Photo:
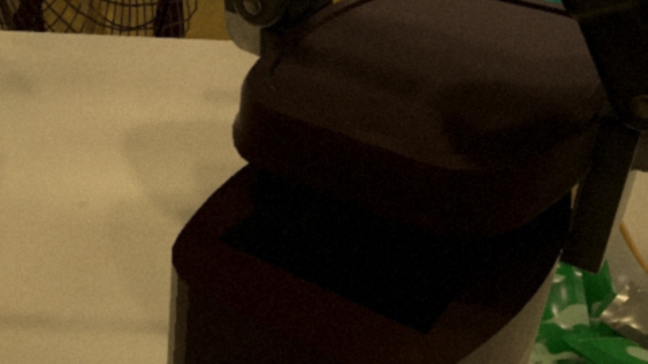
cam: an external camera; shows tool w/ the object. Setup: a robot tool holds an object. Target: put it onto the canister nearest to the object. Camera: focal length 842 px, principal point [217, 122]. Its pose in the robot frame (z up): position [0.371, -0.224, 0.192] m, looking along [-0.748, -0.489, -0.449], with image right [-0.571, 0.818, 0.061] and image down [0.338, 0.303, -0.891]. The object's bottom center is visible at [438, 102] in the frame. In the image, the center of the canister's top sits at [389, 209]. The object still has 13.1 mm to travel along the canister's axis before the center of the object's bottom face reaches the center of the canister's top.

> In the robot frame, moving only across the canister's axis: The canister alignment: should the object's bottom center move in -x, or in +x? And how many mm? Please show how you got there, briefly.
Move right ≈ -5.9 mm, along [-0.31, 0.95, 0.00]
Move away from the camera ≈ -28.2 mm, along [-0.95, -0.31, 0.00]
x: -5.9 × -0.31 + -28.2 × -0.95 = 28.6 mm
Final answer: +x, 28.6 mm

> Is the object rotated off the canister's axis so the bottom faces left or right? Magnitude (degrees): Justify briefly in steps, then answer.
Bottom at [438, 102]
10 mm back along its center line: [445, 61]
If it were straight, that would be at [447, 61]
The difference has a component of 1.0 px left
At about 4.72 px/mm, that's 1.0 / 4.72 = 0.2 mm
Its upper end leans asin(0.2 / 10) = 1° that way, so its bottom points right
Final answer: right, 1°

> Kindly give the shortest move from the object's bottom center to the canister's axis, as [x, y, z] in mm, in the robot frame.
[28.7, 3.2, 0.0]

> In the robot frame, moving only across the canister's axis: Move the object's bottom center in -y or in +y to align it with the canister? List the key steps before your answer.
Move right ≈ -5.9 mm, along [-0.31, 0.95, 0.00]
Move away from the camera ≈ -28.2 mm, along [-0.95, -0.31, 0.00]
y: -5.9 × 0.95 + -28.2 × -0.31 = 3.1 mm
Final answer: +y

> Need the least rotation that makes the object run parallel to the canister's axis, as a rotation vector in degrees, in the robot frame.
[0, -3, 0]

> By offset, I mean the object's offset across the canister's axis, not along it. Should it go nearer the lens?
Yes

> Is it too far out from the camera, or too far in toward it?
Too far out from the camera, 28.2 mm.

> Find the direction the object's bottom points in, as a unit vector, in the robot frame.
[-0.05, 0.01, -1.00]
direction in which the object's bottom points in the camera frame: [-0.03, 0.87, 0.49]
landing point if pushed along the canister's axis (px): [428, 153]
